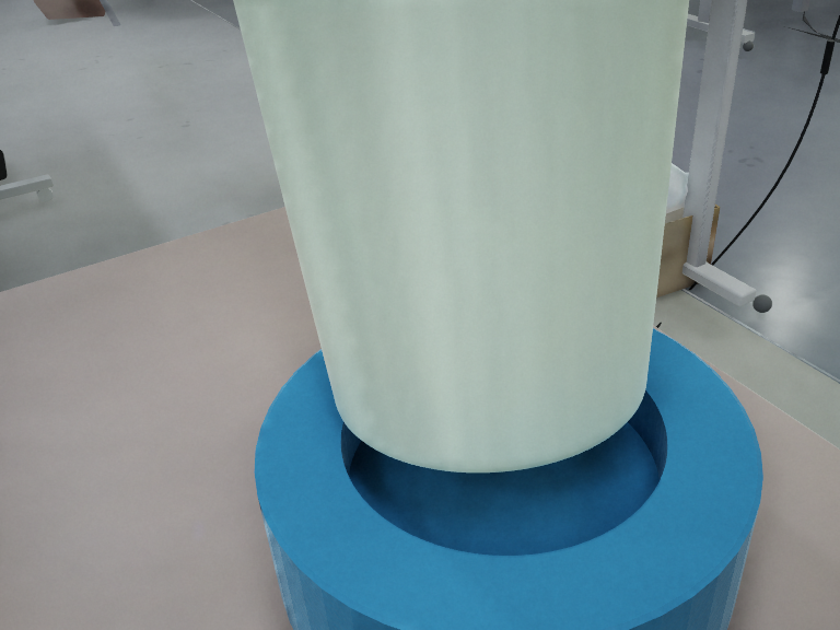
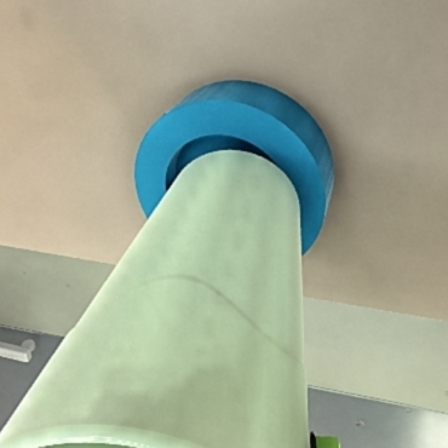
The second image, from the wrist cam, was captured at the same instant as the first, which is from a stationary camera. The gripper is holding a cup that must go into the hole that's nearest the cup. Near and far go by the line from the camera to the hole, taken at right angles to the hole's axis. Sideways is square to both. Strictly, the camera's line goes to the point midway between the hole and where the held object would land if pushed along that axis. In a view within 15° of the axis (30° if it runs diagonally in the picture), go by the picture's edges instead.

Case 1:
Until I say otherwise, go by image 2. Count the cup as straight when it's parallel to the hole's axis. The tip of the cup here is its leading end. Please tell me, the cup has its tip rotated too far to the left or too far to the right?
Too far to the left.
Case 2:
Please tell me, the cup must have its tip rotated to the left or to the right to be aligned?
To the right.
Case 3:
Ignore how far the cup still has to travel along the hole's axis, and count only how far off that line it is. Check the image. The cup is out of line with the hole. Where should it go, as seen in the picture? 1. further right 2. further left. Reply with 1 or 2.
2
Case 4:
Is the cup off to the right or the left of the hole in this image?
The right
